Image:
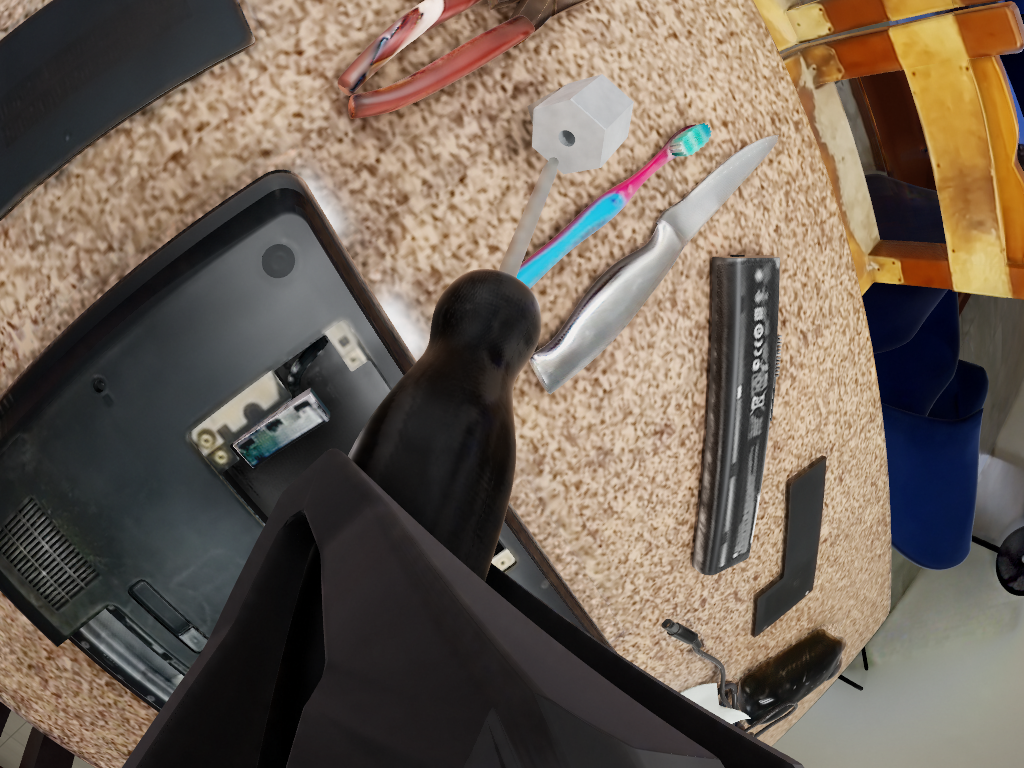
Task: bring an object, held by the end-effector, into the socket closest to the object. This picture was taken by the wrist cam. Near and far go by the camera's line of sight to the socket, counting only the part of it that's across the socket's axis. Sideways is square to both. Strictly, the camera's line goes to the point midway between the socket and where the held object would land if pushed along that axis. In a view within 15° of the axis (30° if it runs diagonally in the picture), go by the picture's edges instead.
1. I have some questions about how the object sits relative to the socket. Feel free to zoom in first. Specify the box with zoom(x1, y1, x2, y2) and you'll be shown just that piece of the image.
zoom(480, 80, 600, 200)
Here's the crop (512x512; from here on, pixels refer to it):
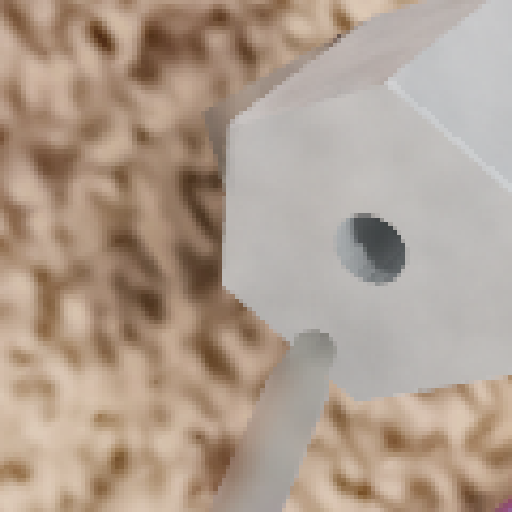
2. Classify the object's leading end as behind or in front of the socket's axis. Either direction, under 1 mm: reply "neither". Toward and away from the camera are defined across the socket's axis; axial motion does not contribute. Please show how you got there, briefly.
Leading end at (320, 335), socket at (370, 249)
Gap along the axis ≈ 4.5 mm
Pushed straight in, it lands at (342, 313)
Its miss has a component of 64.9 px away from the viewer
Scale that way ≈ 9.29 px/mm
Offset = 64.9 / 9.29 = 7.0 mm
=> behind
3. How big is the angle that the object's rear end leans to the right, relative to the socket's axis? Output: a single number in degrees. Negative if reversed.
10
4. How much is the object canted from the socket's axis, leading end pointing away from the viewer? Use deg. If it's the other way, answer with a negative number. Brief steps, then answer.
Leading end at (320, 335)
20 mm back along its center line: (273, 446)
If it were straight, that would be at (208, 445)
The difference has a component of 38.2 px toward the viewer
At about 9.5 px/mm, that's 38.2 / 9.5 = 4.0 mm
Its rear end leans asin(4.0 / 20) = 12° that way, so its leading end points away from the viewer
=> 12
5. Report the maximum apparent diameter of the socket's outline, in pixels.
78
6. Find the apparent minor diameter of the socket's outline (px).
62
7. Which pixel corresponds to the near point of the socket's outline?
(393, 227)
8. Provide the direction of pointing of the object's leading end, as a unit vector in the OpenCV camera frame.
[0.24, -0.77, 0.59]
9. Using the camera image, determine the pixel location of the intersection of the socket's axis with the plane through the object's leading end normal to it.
(347, 270)
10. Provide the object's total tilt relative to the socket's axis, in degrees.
16
